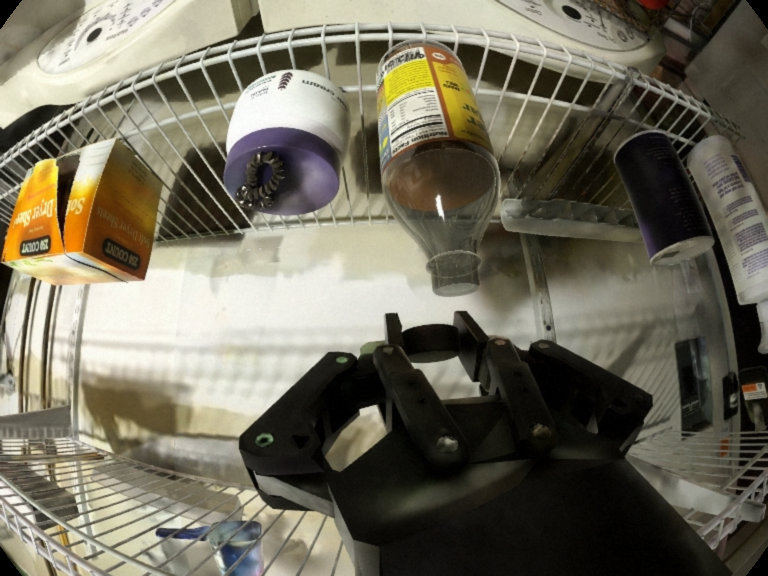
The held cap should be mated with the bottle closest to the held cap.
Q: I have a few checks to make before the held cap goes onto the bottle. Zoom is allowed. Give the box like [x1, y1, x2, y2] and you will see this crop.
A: [300, 250, 500, 450]
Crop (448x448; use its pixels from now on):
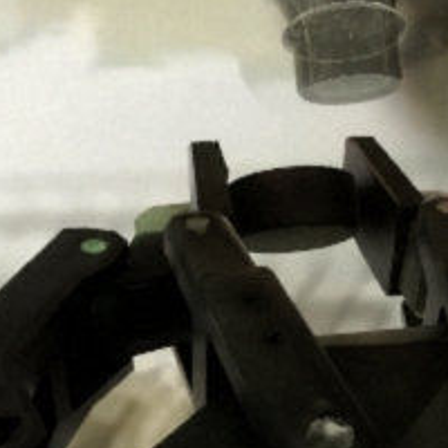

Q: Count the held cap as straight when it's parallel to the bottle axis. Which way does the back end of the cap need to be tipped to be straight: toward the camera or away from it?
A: The back end needs to be tipped away from the camera.

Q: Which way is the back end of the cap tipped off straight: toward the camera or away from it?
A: The back end is tipped toward the camera.

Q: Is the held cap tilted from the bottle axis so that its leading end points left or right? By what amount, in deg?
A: 2° left

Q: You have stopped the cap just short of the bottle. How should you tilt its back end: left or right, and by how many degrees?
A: Left, 2°

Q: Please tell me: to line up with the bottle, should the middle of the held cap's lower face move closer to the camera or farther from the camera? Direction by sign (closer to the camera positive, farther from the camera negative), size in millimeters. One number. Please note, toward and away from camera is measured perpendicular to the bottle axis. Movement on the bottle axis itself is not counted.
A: 6.9

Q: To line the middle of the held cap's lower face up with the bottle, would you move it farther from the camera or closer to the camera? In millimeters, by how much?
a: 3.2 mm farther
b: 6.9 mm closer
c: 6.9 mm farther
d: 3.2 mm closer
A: b

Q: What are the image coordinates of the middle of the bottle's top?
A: [350, 91]

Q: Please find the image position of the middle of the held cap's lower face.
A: [289, 186]

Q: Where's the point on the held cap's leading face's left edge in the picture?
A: [224, 193]

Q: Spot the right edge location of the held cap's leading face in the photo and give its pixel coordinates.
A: [355, 178]

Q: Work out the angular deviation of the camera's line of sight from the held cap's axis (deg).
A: 74

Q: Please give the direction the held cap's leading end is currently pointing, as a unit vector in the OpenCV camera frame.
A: [-0.05, -0.90, 0.43]

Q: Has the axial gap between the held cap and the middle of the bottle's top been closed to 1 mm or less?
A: No

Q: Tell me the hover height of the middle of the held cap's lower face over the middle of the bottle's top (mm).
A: 19.1

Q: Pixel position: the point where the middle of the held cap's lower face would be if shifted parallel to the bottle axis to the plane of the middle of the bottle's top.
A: [283, 105]
